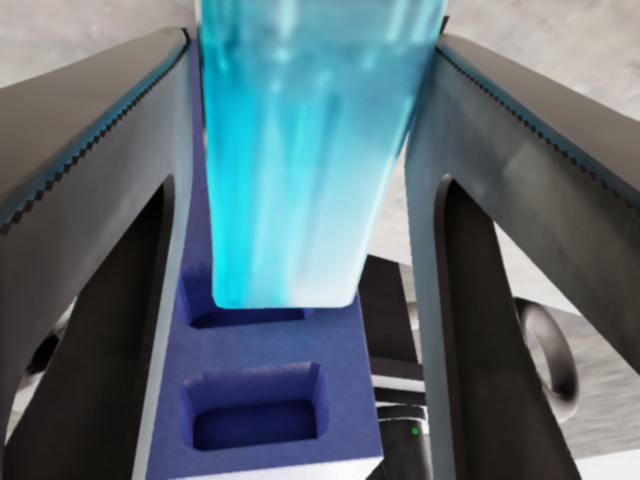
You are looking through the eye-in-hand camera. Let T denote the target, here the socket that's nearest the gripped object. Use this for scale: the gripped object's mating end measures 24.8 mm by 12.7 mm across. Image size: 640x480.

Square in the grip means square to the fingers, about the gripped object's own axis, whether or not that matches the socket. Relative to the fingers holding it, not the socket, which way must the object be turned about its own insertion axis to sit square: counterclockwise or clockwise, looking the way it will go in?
Clockwise
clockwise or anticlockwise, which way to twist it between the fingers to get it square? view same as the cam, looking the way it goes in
clockwise
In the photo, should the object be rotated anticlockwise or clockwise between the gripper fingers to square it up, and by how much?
It should be rotated 4.3° clockwise between the fingers.
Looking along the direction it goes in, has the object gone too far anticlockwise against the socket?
No
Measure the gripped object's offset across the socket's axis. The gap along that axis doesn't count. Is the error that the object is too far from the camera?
No
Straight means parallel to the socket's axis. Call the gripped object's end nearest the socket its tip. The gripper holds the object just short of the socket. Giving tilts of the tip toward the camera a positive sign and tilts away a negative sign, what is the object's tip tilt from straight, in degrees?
+6.2°
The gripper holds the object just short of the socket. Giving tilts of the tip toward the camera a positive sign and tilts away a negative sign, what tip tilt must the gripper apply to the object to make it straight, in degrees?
-6.2°
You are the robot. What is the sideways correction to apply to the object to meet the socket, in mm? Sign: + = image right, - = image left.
-6.9 mm
